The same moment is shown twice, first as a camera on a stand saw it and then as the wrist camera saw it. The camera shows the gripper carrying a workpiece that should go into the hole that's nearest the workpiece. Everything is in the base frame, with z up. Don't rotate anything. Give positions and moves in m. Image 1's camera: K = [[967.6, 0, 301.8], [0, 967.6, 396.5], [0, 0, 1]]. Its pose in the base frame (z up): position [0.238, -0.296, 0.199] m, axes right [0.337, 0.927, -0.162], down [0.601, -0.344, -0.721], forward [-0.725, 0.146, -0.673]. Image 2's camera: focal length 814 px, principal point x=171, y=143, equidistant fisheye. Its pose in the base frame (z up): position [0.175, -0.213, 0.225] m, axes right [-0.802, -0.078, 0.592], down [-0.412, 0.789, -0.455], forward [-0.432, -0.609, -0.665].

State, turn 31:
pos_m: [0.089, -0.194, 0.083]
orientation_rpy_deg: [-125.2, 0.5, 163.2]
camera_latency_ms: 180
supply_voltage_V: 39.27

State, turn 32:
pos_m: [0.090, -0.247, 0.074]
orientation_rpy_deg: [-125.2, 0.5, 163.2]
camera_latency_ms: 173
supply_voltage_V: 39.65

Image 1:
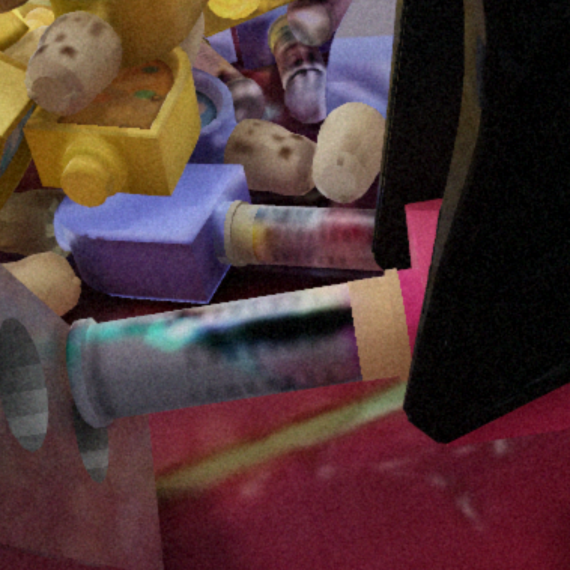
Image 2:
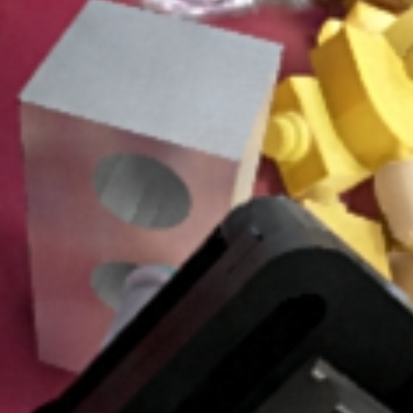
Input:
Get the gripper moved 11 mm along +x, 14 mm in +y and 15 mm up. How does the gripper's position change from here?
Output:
[0.011, 0.014, 0.015]
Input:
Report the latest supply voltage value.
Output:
39.65 V
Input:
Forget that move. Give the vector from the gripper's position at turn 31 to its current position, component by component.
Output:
[0.001, -0.053, -0.009]
